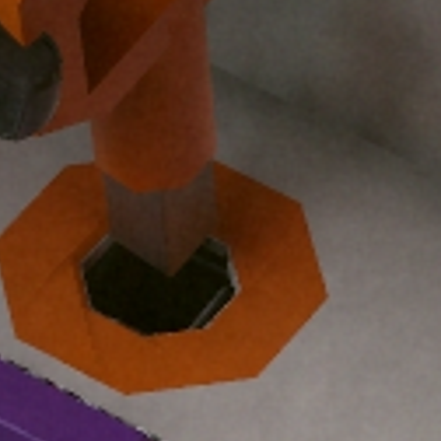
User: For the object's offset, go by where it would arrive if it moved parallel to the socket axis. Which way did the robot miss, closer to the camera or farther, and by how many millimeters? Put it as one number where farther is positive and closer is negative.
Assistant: +1.5 mm

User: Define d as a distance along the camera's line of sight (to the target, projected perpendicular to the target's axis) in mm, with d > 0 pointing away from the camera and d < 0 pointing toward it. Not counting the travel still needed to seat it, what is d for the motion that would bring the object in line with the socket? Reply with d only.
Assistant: -1.5

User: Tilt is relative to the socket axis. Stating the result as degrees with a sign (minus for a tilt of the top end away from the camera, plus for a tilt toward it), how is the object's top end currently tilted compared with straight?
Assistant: +15°

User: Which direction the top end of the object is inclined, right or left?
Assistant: It is inclined to the left.

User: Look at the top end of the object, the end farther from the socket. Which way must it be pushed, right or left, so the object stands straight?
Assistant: Right

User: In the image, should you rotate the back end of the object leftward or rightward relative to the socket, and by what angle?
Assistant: Rightward, 4°
